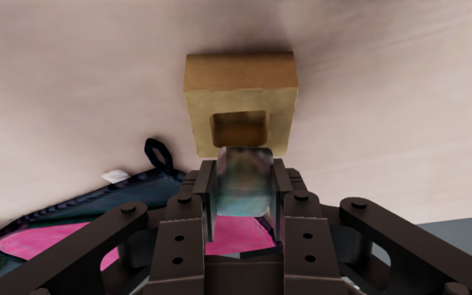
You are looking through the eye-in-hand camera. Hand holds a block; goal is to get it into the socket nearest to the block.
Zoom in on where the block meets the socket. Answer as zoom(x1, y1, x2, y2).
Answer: zoom(160, 90, 300, 230)
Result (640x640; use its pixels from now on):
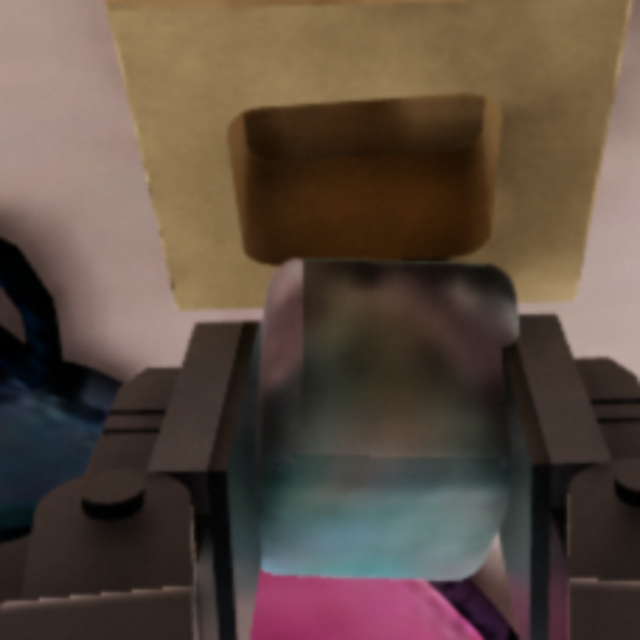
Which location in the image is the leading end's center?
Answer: (377, 319)
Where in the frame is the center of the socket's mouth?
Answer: (364, 186)
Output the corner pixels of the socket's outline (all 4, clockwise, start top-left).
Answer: (220, 100), (504, 92), (488, 260), (245, 266)
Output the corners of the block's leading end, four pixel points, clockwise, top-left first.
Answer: (275, 239), (513, 256), (466, 388), (256, 376)
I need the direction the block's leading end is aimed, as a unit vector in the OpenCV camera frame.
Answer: [-0.01, -0.80, 0.60]
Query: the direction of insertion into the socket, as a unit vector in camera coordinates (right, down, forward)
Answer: [-0.01, -0.83, 0.55]
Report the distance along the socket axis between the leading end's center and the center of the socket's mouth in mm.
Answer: 10.2 mm
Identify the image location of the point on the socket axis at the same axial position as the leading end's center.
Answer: (366, 266)
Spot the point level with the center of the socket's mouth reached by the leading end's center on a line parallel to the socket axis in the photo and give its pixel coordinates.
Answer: (375, 241)
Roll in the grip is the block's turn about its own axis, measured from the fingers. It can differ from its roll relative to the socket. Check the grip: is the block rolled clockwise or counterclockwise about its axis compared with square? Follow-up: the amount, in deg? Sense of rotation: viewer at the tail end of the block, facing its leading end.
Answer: Clockwise, 8.8°
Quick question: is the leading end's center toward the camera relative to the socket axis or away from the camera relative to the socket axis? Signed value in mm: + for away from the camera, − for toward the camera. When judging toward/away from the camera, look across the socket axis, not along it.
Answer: 10.5
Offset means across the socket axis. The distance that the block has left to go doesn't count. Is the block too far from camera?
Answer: Yes
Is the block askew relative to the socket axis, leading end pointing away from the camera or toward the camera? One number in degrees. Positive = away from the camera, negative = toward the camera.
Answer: 3.0
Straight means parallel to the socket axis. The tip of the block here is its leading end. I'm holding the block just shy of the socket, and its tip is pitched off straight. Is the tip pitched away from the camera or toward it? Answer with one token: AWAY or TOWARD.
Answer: AWAY
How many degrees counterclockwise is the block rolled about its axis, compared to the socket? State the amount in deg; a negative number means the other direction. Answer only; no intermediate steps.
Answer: -8.6
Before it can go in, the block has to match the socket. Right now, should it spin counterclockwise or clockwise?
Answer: counterclockwise
